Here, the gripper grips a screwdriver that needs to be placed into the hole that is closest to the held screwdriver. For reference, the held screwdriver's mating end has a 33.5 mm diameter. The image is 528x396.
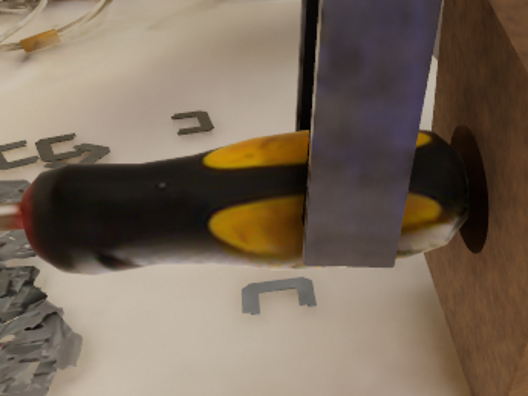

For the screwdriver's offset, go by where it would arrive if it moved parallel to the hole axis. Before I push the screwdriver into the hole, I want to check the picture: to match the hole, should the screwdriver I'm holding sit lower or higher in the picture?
lower
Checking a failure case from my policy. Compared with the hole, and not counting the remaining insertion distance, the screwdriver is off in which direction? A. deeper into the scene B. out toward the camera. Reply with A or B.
B
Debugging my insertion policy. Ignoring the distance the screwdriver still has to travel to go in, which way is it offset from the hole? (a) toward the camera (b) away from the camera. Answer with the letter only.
a
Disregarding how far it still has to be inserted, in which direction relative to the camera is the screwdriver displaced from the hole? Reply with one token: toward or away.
toward
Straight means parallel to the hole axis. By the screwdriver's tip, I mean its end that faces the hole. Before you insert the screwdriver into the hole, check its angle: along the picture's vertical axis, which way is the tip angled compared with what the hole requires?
Down
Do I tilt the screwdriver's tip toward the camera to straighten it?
No.
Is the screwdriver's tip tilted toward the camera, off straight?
Yes.
